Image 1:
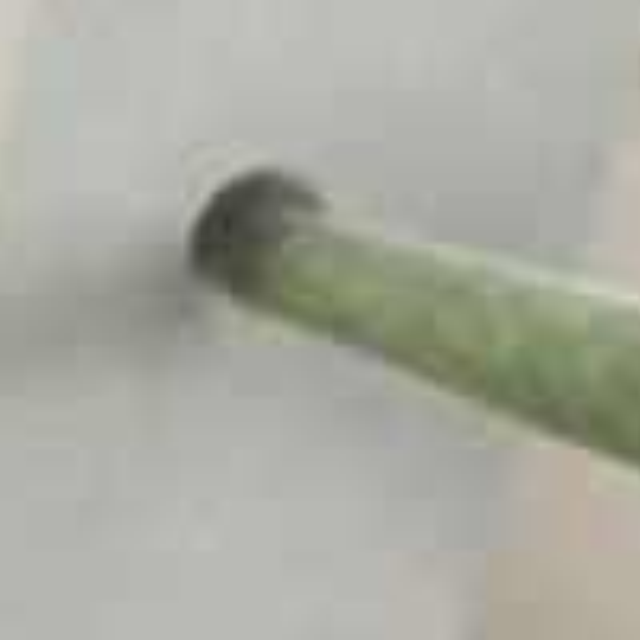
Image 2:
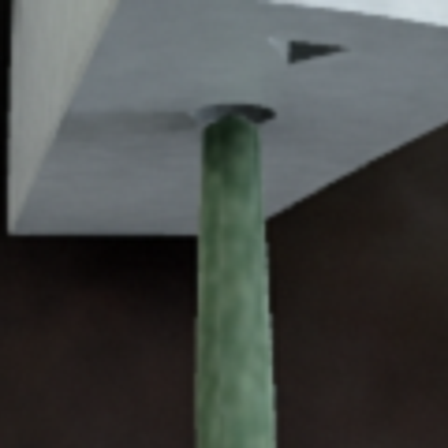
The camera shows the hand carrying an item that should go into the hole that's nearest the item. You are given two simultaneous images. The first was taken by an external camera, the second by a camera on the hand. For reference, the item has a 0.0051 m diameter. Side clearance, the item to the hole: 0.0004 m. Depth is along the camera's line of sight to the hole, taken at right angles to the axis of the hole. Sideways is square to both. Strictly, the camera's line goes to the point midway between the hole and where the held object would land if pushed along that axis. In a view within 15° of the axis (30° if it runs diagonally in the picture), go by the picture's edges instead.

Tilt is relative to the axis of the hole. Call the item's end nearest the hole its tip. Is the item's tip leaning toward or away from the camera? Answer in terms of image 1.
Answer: It's leaning away from the camera.
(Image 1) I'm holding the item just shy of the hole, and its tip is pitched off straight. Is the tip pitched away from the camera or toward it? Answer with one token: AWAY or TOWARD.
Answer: AWAY
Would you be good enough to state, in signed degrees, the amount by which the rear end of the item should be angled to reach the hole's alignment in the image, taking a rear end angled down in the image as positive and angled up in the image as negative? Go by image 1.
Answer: +8°
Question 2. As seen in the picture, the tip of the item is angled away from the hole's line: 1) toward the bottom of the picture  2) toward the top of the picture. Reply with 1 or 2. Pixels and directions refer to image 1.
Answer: 1
